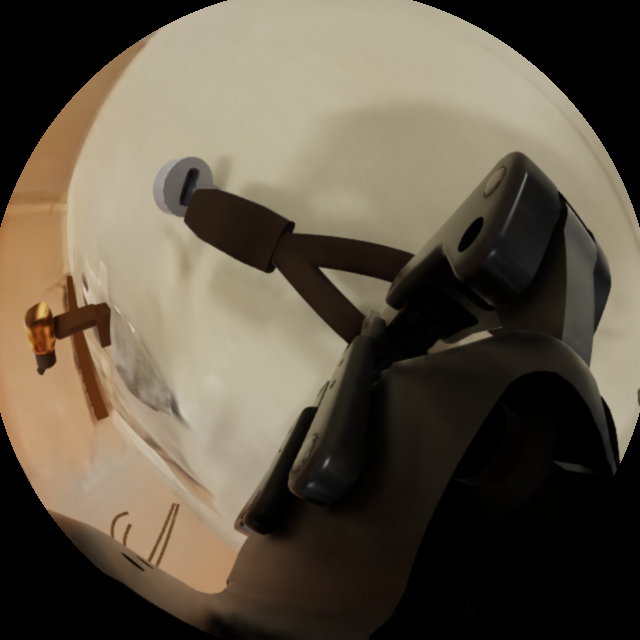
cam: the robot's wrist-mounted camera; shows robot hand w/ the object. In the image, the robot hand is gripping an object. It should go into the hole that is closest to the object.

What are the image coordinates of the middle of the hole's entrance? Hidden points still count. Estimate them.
x=189, y=187
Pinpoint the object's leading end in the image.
x=194, y=207
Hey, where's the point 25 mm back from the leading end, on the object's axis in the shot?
x=215, y=215
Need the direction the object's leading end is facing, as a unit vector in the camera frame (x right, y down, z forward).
[-0.87, -0.48, 0.13]
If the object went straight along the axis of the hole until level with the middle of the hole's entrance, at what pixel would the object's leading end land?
x=174, y=203
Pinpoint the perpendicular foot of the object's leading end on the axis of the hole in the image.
x=210, y=188
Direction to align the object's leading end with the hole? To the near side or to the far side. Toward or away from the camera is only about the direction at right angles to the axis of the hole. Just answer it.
Far side
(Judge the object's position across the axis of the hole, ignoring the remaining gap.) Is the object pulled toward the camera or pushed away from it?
pulled
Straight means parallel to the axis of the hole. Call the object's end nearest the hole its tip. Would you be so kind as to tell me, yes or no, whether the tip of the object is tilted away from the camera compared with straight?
No
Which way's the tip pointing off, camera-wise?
Toward the camera.
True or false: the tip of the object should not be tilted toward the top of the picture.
True
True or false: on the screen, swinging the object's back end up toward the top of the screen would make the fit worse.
False
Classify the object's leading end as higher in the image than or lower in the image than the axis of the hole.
Lower
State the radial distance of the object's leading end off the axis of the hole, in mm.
19.7
